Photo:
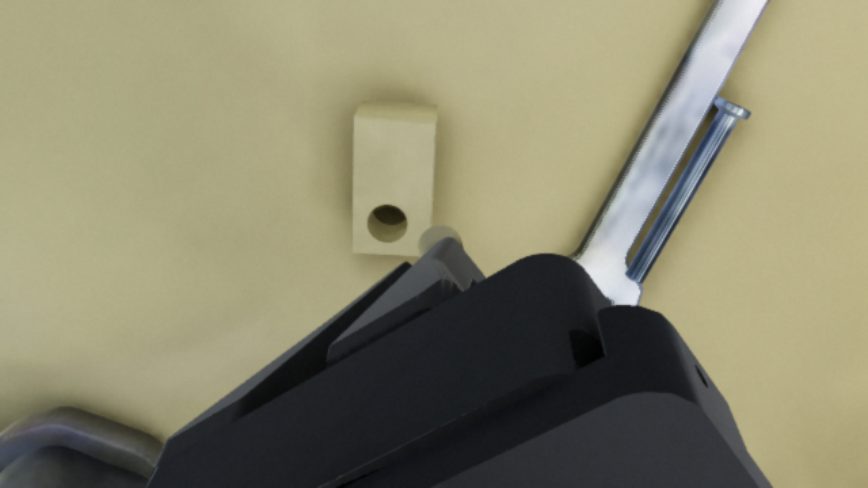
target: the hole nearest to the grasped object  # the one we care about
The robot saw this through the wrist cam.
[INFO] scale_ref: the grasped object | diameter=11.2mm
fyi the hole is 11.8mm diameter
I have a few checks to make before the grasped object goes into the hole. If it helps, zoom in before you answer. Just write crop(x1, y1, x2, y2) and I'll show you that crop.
crop(300, 120, 570, 390)
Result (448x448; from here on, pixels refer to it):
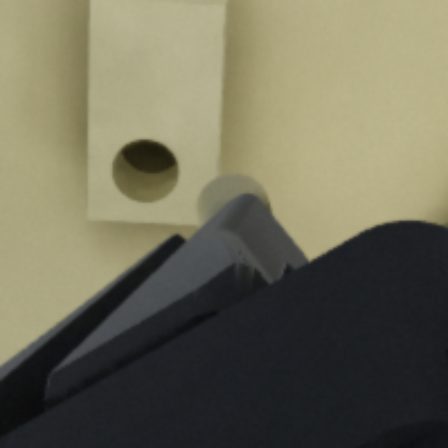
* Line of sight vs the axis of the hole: 21°
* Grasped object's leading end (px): [232, 205]
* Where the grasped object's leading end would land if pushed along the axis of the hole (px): [235, 143]

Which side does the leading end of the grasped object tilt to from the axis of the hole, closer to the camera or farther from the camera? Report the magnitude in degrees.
4° closer
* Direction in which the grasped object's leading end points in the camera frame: [-0.08, -0.44, 0.89]
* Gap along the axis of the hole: 29 mm
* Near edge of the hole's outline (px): [149, 139]
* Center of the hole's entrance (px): [145, 171]

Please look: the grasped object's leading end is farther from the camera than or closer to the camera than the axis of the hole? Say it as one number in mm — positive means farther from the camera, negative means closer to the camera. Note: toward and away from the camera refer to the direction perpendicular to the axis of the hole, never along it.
-7

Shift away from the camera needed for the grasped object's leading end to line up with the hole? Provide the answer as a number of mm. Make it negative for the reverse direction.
+7

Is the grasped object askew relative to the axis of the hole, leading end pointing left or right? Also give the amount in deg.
6° left
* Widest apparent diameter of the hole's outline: 68 px
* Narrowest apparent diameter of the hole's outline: 63 px
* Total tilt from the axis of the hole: 7°
